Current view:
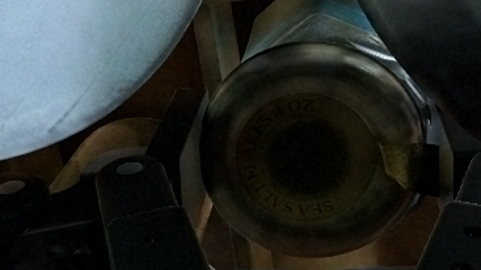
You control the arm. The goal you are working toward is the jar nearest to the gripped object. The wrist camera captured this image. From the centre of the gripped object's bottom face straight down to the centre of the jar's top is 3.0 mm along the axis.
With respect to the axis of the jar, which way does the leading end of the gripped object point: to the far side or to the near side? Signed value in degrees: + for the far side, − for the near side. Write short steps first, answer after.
If it were straight, the gripped object would be seen about 26° from end-on
It's seen about 26° from end-on
Its rear end leans 26 - 26 = 0°
Final answer: 0

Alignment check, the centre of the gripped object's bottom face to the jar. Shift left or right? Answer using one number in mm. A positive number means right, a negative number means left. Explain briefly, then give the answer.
Leading end at x=312, y=146, jar at x=344, y=153
Gap along the axis ≈ 3.0 mm
Pushed straight on, it lands at x=312, y=140
Its miss has a component of 31.8 px left
Scale that way ≈ 4.41 px/mm
Offset = 31.8 / 4.41 = 7.2 mm
Final answer: 7.2

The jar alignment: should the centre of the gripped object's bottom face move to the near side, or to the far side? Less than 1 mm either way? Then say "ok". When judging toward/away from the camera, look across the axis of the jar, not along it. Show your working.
Leading end at x=312, y=146, jar at x=344, y=153
Gap along the axis ≈ 3.0 mm
Pushed straight on, it lands at x=312, y=140
Its miss has a component of 13.4 px to the near side
Scale that way ≈ 4.06 px/mm
Offset = 13.4 / 4.06 = 3.3 mm
Final answer: far side

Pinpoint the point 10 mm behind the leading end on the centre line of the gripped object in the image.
x=311, y=167

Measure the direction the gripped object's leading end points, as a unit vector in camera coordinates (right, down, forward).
[-0.01, -0.25, 0.97]

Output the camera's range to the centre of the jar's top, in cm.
18.2 cm

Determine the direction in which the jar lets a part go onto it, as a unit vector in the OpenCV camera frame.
[0.00, -0.25, 0.97]

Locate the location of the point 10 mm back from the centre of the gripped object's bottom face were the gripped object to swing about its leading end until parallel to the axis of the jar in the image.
x=311, y=167
